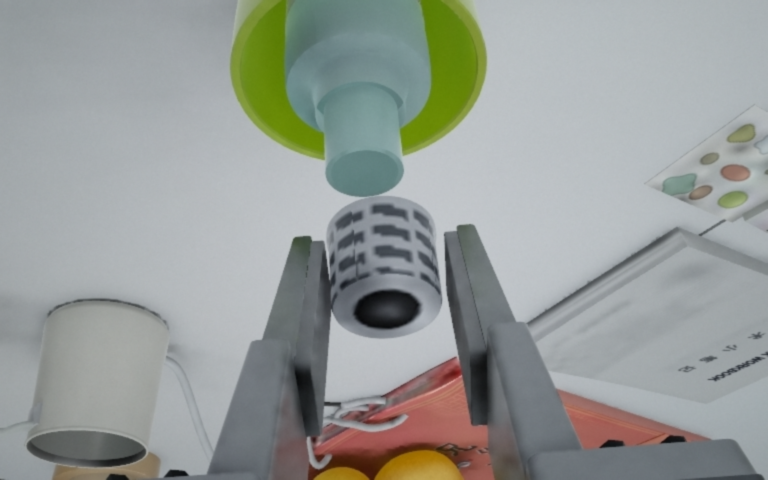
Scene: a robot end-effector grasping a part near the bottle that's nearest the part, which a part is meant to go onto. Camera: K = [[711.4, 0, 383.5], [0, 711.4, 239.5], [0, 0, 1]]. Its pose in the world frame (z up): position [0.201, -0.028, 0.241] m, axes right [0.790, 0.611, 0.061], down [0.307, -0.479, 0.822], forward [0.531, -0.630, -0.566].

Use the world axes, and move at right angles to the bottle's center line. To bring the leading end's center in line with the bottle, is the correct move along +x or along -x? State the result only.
-x
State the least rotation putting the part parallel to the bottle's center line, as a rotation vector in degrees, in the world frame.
[6, 4, 0]
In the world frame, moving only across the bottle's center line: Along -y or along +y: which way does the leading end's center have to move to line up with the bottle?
+y
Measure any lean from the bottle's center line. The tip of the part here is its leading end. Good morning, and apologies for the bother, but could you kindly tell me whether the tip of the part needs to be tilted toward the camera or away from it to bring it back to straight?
Toward
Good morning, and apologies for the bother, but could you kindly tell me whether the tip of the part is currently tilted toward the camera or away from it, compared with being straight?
Away
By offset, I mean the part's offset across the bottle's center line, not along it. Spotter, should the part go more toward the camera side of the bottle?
Yes
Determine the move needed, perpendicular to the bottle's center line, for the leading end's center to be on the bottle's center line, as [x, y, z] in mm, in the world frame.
[-6.3, 2.9, 0.0]
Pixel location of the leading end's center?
(381, 234)
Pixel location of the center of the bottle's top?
(364, 173)
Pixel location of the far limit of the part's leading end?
(383, 269)
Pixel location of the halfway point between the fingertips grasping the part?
(386, 266)
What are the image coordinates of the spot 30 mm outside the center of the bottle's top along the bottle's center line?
(370, 273)
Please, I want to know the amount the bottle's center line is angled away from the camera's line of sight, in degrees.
50°
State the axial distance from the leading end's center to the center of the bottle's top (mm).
15.0 mm
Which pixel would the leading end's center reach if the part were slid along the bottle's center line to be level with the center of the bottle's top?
(377, 187)
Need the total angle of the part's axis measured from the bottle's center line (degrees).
7°
